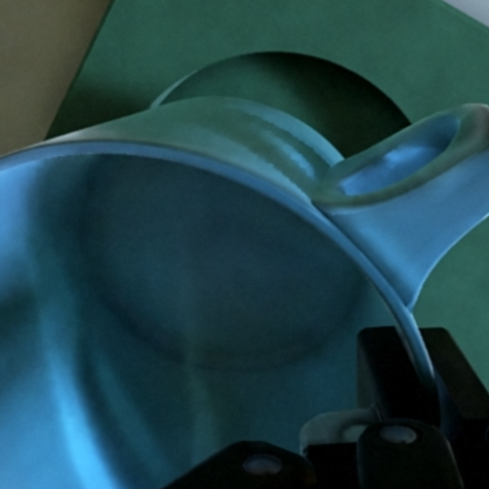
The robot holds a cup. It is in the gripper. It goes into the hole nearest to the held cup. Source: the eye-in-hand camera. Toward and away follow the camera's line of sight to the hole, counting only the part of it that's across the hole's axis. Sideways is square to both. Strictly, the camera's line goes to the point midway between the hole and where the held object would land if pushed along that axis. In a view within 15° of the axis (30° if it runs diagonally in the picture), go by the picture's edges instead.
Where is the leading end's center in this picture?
(223, 236)
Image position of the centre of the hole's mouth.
(267, 220)
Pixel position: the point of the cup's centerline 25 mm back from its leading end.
(196, 293)
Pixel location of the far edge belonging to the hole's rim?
(192, 351)
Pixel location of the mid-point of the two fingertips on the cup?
(399, 378)
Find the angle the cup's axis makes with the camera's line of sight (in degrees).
31°
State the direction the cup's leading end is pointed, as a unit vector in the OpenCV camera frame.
[0.27, -0.54, 0.80]
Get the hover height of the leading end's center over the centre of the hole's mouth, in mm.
15 mm
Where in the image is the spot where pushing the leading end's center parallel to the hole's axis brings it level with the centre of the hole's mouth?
(234, 220)
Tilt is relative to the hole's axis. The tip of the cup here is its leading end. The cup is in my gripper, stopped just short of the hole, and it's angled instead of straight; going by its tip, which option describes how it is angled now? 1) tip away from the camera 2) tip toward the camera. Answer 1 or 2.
2
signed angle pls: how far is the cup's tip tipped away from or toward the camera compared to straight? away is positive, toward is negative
-13°
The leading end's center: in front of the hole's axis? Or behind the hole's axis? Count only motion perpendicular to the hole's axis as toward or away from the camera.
behind
